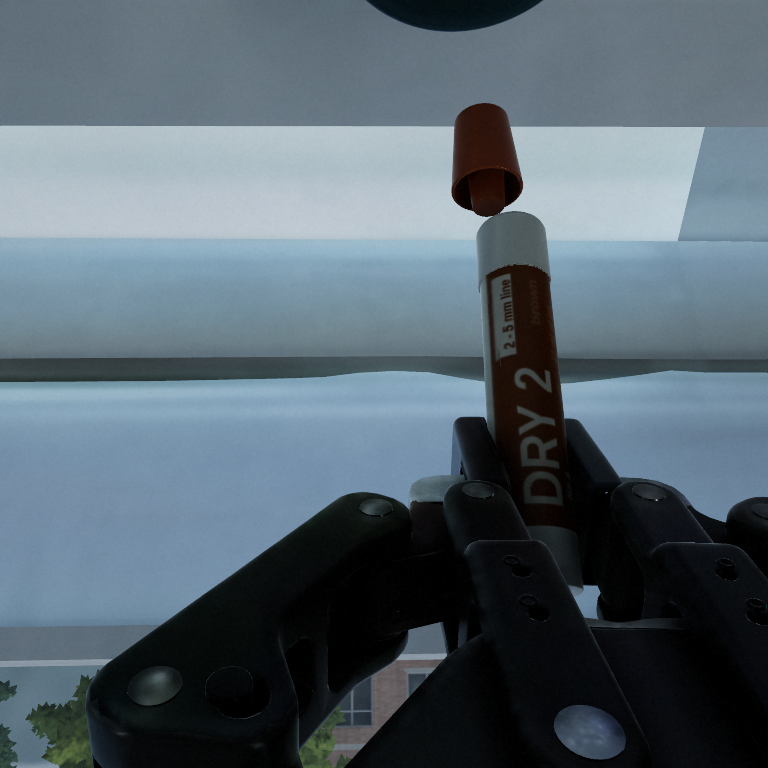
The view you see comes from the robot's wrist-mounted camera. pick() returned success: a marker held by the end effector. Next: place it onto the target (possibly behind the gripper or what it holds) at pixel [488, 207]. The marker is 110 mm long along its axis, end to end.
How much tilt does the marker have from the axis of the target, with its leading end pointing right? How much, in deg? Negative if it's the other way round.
1
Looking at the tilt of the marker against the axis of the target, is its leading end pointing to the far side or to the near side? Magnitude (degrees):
6° to the far side
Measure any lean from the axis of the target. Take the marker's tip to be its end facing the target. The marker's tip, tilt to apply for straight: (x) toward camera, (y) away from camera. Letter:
x
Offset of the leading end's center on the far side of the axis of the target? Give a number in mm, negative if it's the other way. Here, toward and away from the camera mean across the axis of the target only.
1.7
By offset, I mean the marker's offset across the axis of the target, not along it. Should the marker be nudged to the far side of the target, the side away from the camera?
No
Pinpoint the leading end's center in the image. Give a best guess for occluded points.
(510, 233)
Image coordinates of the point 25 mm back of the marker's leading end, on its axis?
(517, 314)
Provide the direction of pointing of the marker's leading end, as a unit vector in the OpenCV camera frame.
[0.02, -0.88, 0.48]
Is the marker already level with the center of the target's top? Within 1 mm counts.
No
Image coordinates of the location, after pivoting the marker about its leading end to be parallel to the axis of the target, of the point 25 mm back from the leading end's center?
(519, 319)
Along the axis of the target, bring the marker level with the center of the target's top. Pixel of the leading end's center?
(507, 209)
